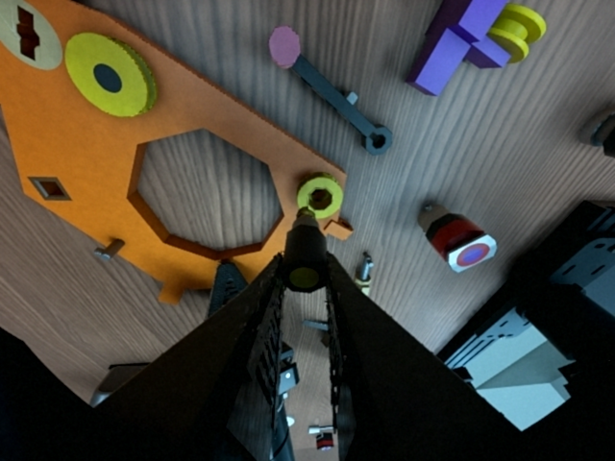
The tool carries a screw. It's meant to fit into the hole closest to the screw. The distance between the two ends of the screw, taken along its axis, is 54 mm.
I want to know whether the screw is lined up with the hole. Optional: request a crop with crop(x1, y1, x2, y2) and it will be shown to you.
crop(250, 160, 380, 290)
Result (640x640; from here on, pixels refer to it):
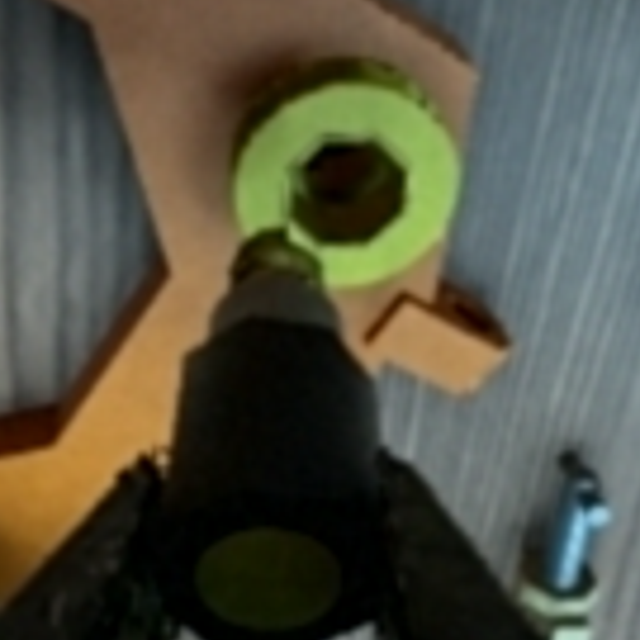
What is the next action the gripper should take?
Tilt the screw's back end 5.5 deg to the right, pivoting on its leading end. Shift the screw 12 mm to the right and 6 mm away from the viewer. Then slide it straight in.
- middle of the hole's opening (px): [346, 194]
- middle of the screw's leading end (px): [277, 262]
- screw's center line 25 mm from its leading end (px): [274, 381]
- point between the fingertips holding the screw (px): [272, 510]
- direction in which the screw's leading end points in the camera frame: [0.01, -0.58, 0.81]
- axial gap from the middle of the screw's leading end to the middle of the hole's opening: 24 mm
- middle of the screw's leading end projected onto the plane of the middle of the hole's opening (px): [263, 177]
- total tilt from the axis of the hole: 5.9 deg
